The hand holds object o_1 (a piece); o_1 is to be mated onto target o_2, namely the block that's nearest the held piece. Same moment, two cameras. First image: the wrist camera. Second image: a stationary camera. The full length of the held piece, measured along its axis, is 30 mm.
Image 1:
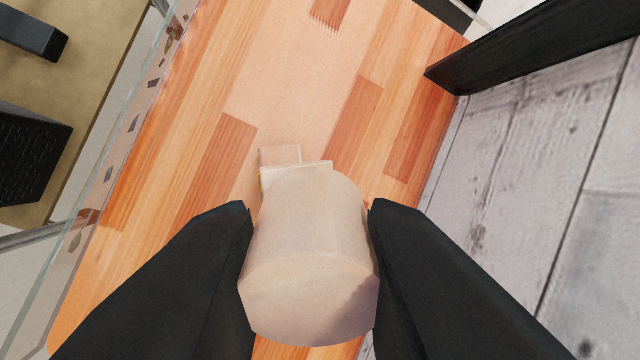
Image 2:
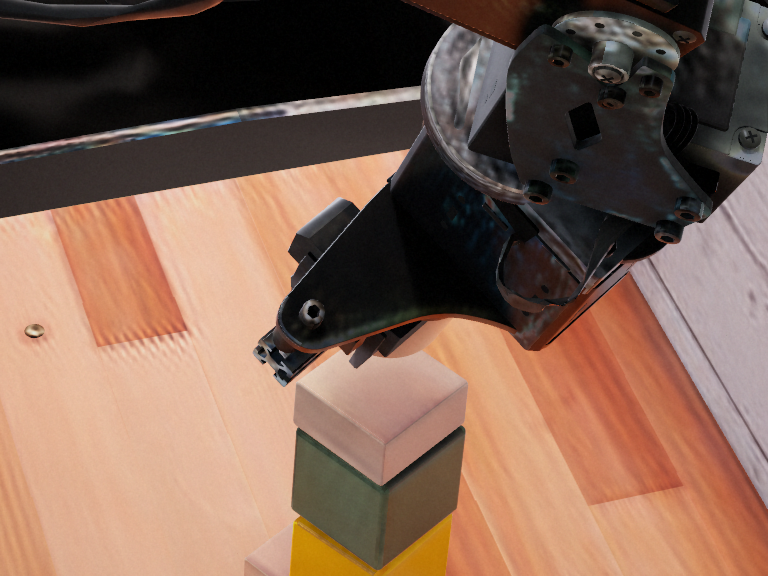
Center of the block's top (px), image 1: [300, 199]
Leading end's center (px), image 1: [313, 209]
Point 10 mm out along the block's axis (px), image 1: [304, 203]
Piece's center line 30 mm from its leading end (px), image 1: [311, 308]
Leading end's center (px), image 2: [386, 298]
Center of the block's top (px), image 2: [382, 380]
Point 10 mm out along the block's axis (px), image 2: [384, 350]
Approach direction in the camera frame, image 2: [-0.06, 0.73, 0.68]
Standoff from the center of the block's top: 26.6 mm
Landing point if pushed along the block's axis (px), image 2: [379, 379]
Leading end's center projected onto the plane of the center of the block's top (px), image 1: [300, 198]
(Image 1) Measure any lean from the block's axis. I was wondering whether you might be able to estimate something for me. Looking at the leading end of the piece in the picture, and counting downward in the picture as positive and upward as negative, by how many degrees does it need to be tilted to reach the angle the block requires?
+28°
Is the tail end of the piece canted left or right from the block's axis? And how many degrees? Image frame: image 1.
Left, 11°
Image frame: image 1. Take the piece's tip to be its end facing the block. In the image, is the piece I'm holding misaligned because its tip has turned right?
Yes
